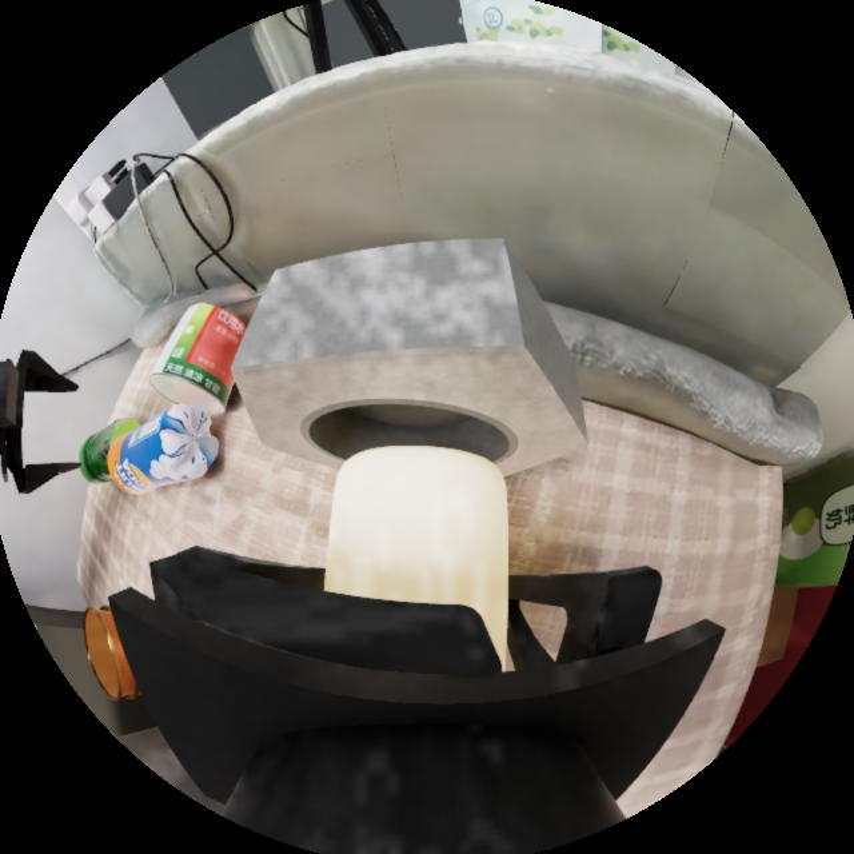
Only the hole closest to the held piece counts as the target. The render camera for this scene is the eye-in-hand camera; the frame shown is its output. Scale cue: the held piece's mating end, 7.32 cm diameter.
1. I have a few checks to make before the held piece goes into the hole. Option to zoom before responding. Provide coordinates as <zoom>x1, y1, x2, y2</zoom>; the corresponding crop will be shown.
<zoom>240, 340, 580, 680</zoom>
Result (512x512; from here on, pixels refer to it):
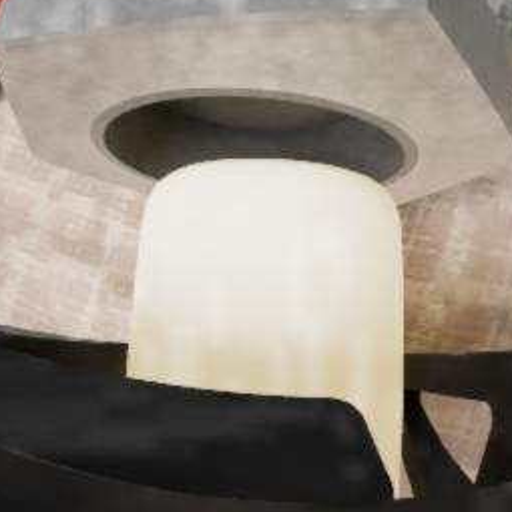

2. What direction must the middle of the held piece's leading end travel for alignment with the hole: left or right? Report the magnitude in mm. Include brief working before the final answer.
Leading end at (273, 194), hole at (252, 162)
Gap along the axis ≈ 4.3 mm
Pushed straight in, it lands at (274, 180)
Its miss has a component of 22.4 px right
Scale that way ≈ 3.58 px/mm
Offset = 22.4 / 3.58 = 6.3 mm
=> Left, 6.3 mm

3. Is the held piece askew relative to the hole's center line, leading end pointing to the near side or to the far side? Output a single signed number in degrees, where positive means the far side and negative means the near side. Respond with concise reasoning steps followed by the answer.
If it were straight, the held piece would be seen about 76° from end-on
It's seen about 74° from end-on
Its tail end leans 76 - 74 = 2° to the near side, so its leading end points to the far side
=> 2

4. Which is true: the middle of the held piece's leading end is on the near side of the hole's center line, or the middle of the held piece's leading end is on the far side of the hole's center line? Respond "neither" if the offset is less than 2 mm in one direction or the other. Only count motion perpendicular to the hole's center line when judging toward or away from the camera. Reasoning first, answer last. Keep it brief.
Leading end at (273, 194), hole at (252, 162)
Gap along the axis ≈ 4.3 mm
Pushed straight in, it lands at (274, 180)
Its miss has a component of 15.7 px to the far side
Scale that way ≈ 1.03 px/mm
Offset = 15.7 / 1.03 = 15.2 mm
=> Far side

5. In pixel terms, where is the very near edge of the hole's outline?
(252, 96)

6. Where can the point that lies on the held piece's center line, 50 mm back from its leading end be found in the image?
(265, 367)

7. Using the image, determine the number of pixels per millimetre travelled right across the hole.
3.8

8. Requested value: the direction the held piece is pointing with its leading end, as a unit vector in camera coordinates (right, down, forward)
[0.04, -0.91, 0.41]
